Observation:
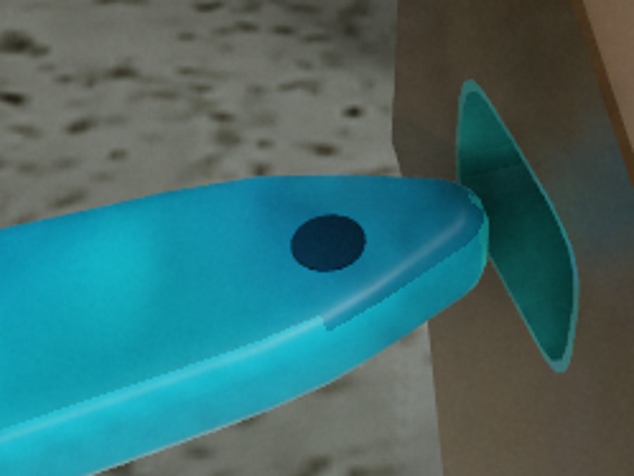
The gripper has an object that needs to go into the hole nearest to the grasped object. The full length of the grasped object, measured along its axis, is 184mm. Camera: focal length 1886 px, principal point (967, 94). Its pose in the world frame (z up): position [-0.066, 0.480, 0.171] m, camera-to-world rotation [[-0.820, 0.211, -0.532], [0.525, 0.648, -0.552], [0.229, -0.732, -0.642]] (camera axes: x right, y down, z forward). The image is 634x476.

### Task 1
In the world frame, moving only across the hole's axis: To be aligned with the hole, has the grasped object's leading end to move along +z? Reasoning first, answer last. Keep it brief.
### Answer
Move toward the bottom of the picture ≈ 0.3 mm, along [0.00, 0.76, -0.65]
Move to the far side ≈ 2.0 mm, along [0.00, -0.65, -0.76]
z: 0.3 × -0.65 + 2.0 × -0.76 = -1.7 mm
Final answer: no
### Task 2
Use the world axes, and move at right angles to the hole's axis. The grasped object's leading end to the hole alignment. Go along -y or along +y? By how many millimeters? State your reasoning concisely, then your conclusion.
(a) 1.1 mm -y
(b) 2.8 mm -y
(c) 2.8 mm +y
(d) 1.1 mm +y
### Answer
Move toward the bottom of the picture ≈ 0.3 mm, along [0.00, 0.76, -0.65]
Move to the far side ≈ 2.0 mm, along [0.00, -0.65, -0.76]
y: 0.3 × 0.76 + 2.0 × -0.65 = -1.1 mm
Final answer: a
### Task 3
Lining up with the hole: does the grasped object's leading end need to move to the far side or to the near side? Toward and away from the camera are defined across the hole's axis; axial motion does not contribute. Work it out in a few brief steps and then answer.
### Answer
Leading end at (484, 225), hole at (513, 222)
Gap along the axis ≈ 2.8 mm
Pushed straight in, it lands at (520, 216)
Its miss has a component of 8.6 px to the near side
Scale that way ≈ 4.31 px/mm
Offset = 8.6 / 4.31 = 2.0 mm
Final answer: far side
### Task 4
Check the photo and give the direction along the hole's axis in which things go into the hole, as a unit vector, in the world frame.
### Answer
[-1.00, 0.00, 0.00]
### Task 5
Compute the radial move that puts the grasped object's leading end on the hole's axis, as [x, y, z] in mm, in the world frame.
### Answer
[0.0, -1.1, -1.7]
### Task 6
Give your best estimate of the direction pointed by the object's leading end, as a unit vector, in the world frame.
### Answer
[-1.00, 0.01, 0.04]
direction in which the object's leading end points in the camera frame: [0.83, -0.23, 0.50]
